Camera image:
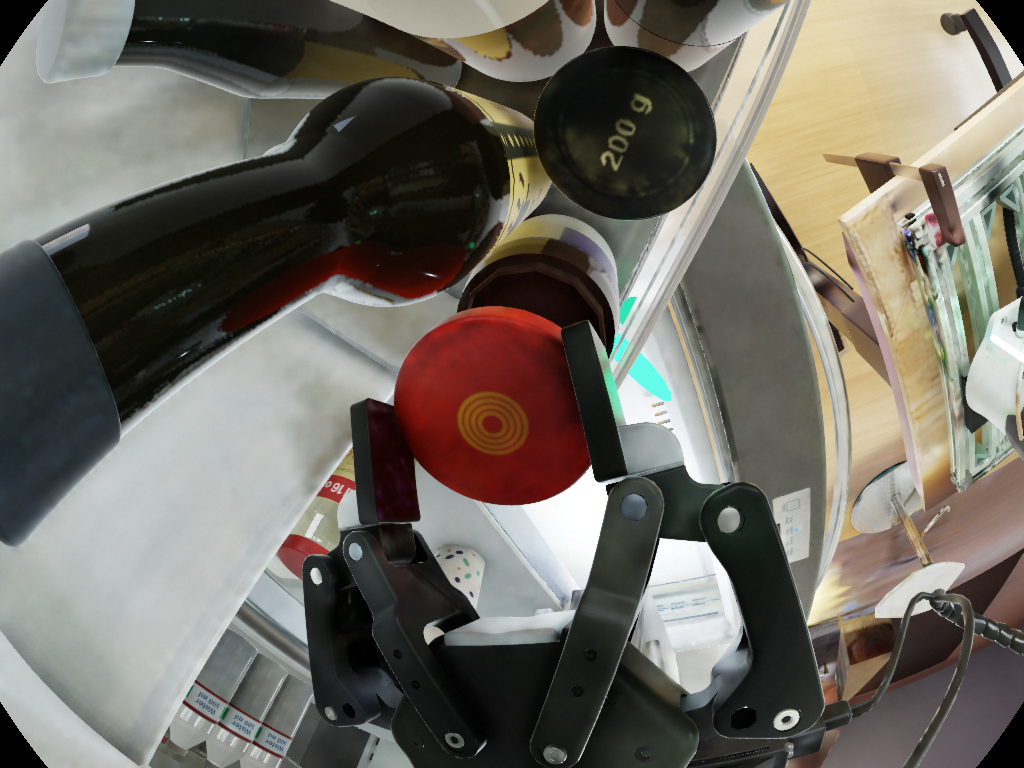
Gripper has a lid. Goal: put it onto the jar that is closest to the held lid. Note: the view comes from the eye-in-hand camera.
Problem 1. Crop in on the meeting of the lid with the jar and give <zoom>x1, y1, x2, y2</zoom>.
<zoom>330, 110, 740, 520</zoom>
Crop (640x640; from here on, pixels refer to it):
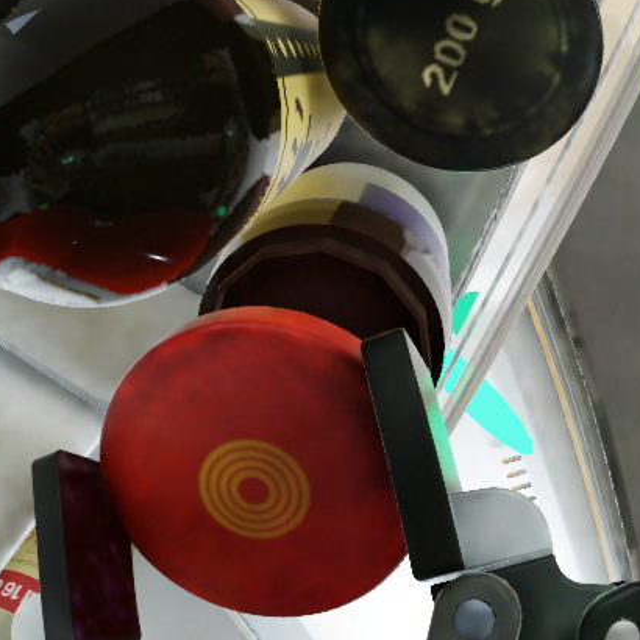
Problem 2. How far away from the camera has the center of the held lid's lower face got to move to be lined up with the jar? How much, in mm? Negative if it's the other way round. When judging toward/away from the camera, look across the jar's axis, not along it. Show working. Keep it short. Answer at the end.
Leading end at [266, 463], jar at [312, 359]
Gap along the axis ≈ 37.5 mm
Pushed straight on, it lands at [303, 377]
Its miss has a component of 20.2 px away from the camera
Scale that way ≈ 3.59 px/mm
Offset = 20.2 / 3.59 = 5.6 mm
Final answer: -5.6
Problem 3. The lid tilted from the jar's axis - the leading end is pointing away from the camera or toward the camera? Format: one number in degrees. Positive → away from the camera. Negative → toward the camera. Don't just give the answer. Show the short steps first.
If it were straight, the lid would be seen about 38° from end-on
It's seen about 31° from end-on
Its tail end leans 38 - 31 = 7° toward the camera, so its leading end points away from the camera
Final answer: 7
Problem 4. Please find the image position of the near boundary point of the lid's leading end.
[328, 320]
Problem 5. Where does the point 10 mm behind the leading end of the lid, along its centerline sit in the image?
[254, 488]
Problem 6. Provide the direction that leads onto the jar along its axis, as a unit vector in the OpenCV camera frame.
[0.22, -0.52, 0.83]
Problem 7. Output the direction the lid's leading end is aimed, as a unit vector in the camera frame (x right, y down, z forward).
[0.19, -0.42, 0.89]
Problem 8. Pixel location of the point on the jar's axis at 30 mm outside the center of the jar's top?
[284, 422]
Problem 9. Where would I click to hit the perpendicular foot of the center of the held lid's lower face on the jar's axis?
[276, 442]
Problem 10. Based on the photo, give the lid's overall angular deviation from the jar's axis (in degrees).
7°
